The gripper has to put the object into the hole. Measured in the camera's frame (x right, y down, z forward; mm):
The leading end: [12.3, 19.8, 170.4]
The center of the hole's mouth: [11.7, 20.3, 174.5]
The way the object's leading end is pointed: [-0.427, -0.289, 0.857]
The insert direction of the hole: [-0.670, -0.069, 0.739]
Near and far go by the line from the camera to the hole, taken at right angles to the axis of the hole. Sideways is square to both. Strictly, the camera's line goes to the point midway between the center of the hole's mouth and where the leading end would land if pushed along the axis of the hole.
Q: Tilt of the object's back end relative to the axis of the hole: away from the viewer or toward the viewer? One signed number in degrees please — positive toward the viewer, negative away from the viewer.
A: 12
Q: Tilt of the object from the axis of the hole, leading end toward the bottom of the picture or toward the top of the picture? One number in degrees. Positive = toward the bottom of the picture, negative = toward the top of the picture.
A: -16
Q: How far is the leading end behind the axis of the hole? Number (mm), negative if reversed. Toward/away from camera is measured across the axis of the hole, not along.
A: -2.4
